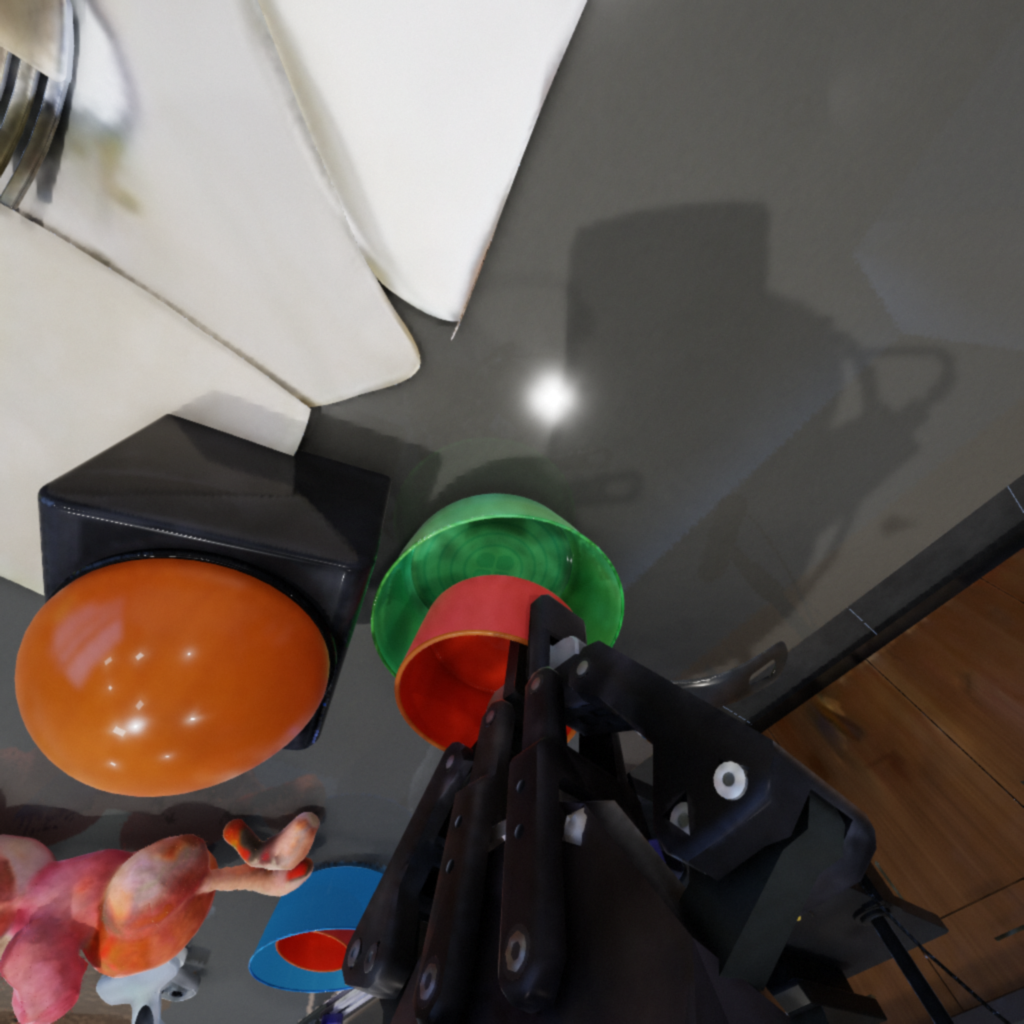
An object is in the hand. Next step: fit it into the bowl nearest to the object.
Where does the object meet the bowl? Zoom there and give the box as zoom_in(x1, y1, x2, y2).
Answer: zoom_in(300, 310, 800, 810)
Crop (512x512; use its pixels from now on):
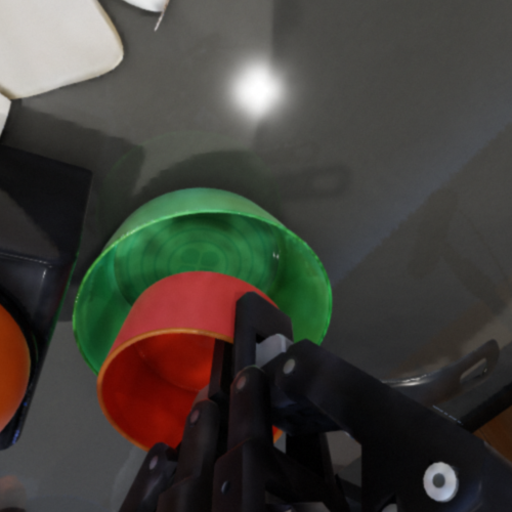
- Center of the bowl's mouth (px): [206, 322]
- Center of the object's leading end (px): [211, 332]
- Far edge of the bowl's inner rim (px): [220, 406]
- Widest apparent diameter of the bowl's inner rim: 254 px
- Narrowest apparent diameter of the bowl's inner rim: 193 px
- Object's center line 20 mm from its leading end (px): [204, 368]
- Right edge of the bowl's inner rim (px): [330, 302]
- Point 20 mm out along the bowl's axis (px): [211, 355]
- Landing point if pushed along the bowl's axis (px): [209, 315]
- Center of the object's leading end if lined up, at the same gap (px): [209, 340]
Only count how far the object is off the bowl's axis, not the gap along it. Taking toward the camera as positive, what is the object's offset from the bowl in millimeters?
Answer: 4.5 mm
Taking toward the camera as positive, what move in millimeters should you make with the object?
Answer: -4.5 mm
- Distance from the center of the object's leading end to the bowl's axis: 4.8 mm
